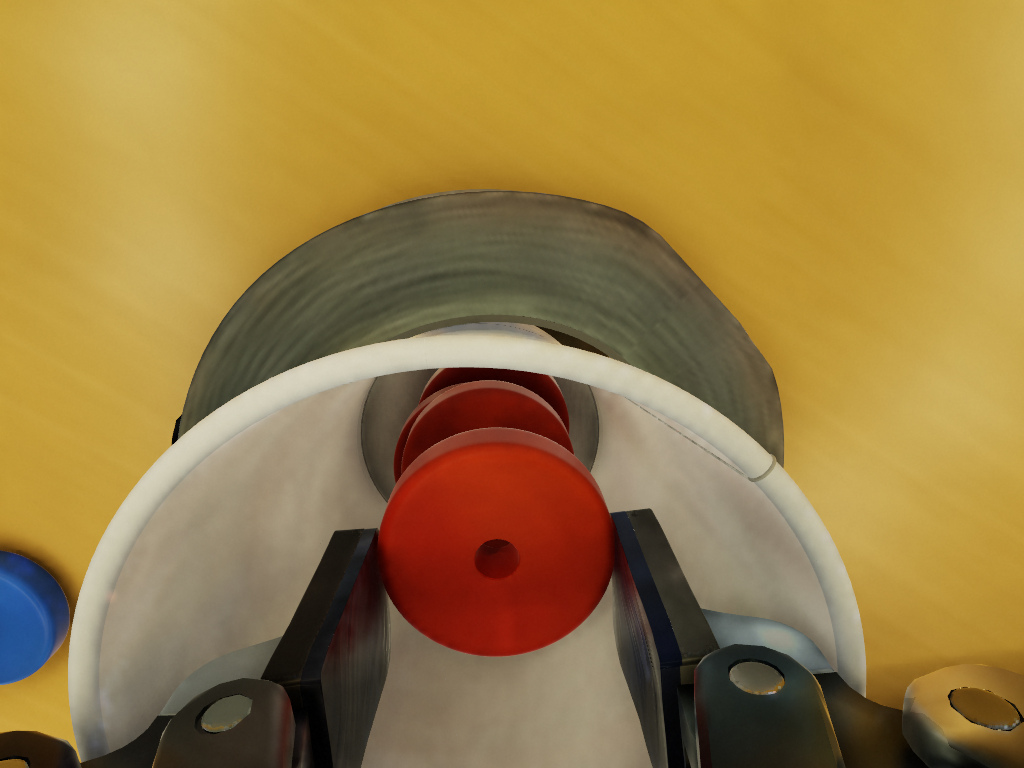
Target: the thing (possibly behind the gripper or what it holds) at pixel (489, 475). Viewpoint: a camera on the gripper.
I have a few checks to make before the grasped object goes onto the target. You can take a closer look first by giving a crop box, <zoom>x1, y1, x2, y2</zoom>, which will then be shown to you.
<zoom>260, 270, 750, 760</zoom>
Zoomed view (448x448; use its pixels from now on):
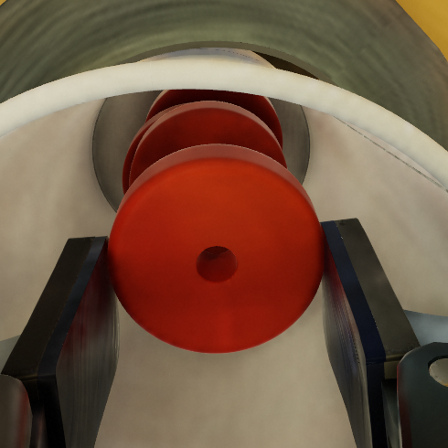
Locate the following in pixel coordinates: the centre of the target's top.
x=209, y=187
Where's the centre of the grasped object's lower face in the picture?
x=216, y=236
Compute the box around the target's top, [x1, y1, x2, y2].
[130, 111, 288, 259]
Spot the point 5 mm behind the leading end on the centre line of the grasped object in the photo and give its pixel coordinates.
x=216, y=250
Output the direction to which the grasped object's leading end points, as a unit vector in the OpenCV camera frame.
[-0.03, -0.28, 0.96]
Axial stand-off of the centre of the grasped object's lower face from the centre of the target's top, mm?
29.9 mm
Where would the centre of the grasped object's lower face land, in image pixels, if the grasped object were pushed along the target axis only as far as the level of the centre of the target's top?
x=214, y=176
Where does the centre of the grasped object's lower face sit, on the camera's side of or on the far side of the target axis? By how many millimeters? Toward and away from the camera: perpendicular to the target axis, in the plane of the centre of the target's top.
2.7 mm to the camera's side
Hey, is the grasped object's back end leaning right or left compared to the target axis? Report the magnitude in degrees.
1 deg left
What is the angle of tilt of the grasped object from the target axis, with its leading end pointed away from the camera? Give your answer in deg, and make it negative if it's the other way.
-1
